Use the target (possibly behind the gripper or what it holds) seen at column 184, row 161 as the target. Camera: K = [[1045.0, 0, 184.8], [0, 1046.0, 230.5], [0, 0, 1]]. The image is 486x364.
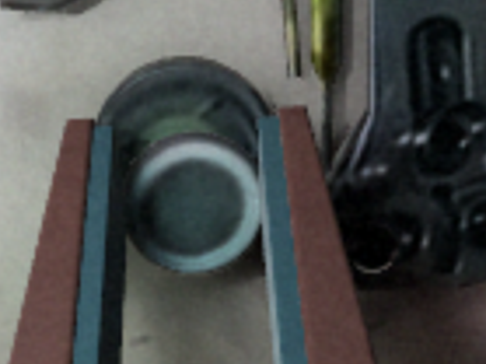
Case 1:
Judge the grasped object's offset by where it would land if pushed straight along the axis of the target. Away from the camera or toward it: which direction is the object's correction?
Toward the camera.
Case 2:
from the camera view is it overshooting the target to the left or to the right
to the right
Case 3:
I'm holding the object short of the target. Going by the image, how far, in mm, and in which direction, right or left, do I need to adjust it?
1.9 mm, left
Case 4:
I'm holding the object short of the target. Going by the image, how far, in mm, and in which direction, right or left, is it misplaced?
1.9 mm, right
